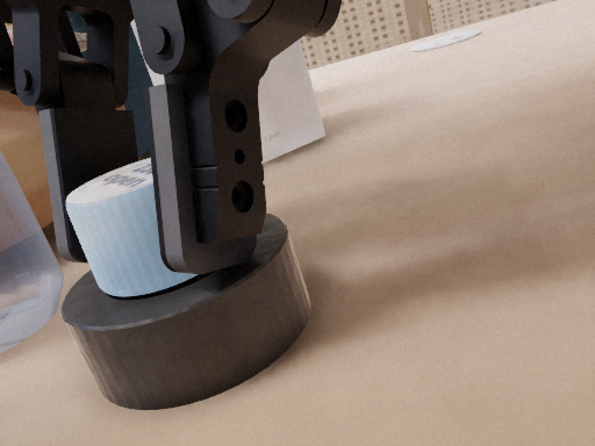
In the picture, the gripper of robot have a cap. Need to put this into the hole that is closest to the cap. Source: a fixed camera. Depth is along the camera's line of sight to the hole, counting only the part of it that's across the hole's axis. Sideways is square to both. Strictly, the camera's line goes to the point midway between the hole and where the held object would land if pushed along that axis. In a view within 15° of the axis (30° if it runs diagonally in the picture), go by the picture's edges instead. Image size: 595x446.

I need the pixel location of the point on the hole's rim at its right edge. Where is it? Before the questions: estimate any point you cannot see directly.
(244, 232)
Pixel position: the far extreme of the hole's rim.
(167, 239)
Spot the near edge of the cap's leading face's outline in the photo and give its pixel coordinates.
(178, 285)
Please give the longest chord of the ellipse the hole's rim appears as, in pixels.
153 px
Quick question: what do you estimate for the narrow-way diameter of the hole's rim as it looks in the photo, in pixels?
51 px
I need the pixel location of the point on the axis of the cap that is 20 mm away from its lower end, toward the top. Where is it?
(138, 183)
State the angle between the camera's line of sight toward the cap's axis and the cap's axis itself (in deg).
70°
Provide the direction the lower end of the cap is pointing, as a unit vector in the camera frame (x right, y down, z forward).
[0.27, 0.89, 0.36]
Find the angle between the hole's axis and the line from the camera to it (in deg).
70°
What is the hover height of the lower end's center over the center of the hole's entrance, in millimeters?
1.3 mm
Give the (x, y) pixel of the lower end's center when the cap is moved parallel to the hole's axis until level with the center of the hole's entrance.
(170, 264)
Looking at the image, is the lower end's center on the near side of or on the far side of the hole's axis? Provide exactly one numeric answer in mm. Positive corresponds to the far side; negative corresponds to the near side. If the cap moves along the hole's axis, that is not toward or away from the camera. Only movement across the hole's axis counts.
-1.5
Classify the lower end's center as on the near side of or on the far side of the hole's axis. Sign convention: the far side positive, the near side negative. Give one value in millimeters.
-1.5
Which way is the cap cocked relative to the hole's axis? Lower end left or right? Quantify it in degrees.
0°
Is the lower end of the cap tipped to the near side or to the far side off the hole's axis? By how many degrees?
Far side, 1°
